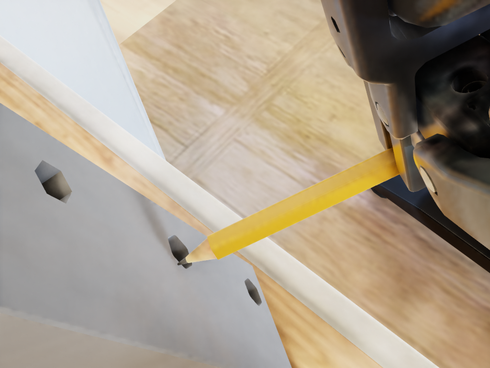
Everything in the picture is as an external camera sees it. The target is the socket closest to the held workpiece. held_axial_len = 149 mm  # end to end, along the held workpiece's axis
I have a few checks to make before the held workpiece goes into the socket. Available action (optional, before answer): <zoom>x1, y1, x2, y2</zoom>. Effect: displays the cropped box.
<zoom>110, 200, 270, 360</zoom>
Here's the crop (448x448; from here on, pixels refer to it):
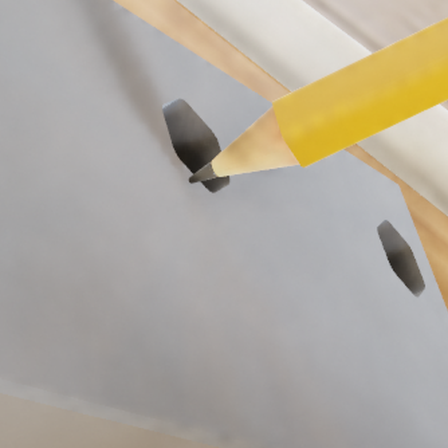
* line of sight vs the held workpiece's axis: 71°

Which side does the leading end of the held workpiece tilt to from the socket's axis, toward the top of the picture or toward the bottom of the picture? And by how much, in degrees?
up, 5°

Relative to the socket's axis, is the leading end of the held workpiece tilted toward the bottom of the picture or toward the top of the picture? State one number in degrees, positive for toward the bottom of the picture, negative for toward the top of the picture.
-5

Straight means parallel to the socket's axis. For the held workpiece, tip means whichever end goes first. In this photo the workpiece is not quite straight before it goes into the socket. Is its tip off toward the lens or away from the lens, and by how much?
Toward the lens, 4°

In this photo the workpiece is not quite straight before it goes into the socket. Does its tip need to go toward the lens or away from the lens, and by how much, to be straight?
Away from the lens, 4°
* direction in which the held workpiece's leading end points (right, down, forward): [-0.89, 0.44, 0.14]
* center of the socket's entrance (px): (196, 144)
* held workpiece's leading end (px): (189, 181)

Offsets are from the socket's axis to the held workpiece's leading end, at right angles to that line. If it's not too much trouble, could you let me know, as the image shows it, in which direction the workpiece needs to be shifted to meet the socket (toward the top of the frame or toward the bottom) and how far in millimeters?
Toward the top of the frame, 2.9 mm

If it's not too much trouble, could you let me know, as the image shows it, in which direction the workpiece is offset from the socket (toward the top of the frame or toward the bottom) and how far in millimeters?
Toward the bottom of the frame, 2.9 mm
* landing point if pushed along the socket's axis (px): (186, 182)

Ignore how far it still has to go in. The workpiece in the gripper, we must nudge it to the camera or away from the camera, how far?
Away from the camera, 7.4 mm.

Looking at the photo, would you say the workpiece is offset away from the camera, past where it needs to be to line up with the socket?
No
